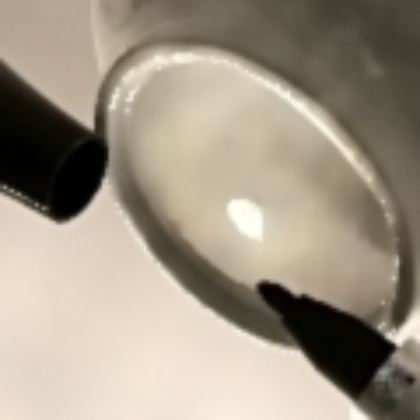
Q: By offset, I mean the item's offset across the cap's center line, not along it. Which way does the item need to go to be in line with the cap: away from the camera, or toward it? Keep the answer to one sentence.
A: It needs to go toward the camera.

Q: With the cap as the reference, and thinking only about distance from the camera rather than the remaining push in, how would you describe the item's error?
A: Further from the camera than the target

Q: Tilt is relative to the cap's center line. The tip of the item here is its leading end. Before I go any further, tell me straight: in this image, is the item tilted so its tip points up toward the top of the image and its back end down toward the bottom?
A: Yes

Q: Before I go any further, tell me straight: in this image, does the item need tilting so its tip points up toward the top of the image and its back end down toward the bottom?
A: No
